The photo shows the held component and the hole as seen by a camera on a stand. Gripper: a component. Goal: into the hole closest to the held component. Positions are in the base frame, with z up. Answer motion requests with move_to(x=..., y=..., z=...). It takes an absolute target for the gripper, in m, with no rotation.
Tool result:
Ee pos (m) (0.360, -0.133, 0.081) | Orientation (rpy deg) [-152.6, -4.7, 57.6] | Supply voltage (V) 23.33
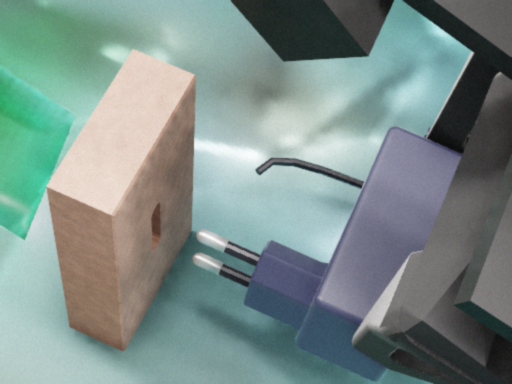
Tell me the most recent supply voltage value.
23.33 V
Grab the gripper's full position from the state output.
(0.360, -0.133, 0.081)
